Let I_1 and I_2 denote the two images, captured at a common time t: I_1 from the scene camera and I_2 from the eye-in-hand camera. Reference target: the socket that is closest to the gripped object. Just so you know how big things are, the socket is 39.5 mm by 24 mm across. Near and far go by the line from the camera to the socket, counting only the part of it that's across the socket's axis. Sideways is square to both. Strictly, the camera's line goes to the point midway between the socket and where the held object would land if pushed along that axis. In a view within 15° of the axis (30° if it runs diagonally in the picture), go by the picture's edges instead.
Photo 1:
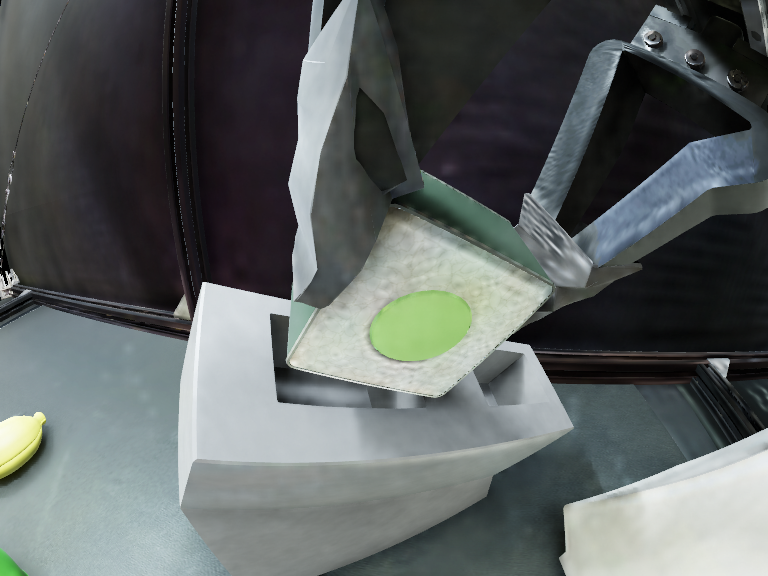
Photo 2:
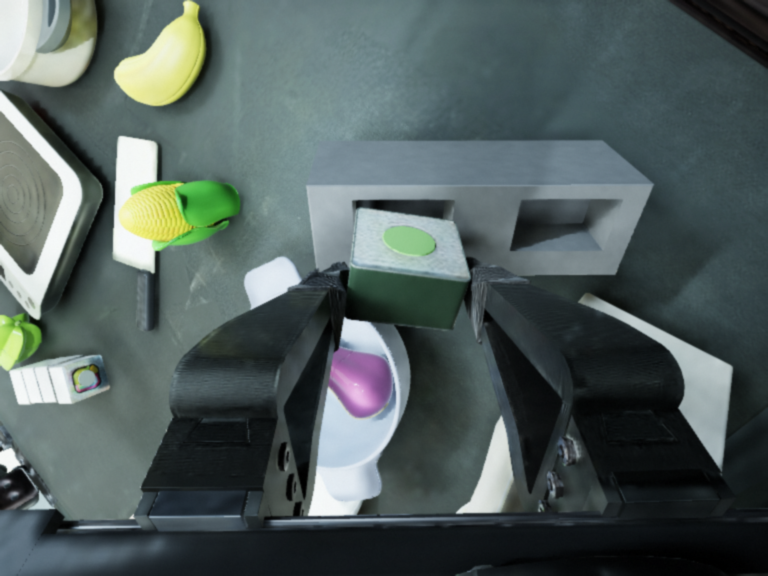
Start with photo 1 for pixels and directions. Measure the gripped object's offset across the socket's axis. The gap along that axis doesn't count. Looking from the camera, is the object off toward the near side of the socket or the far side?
Near side
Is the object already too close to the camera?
Yes
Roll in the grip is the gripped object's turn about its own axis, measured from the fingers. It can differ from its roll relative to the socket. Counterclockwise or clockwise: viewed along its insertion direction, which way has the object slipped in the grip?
It has slipped clockwise in the grip.
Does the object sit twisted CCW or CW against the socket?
It sits twisted 9° CW.
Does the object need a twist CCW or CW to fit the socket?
It needs a 9° twist CCW.
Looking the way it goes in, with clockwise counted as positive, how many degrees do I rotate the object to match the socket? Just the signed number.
-9
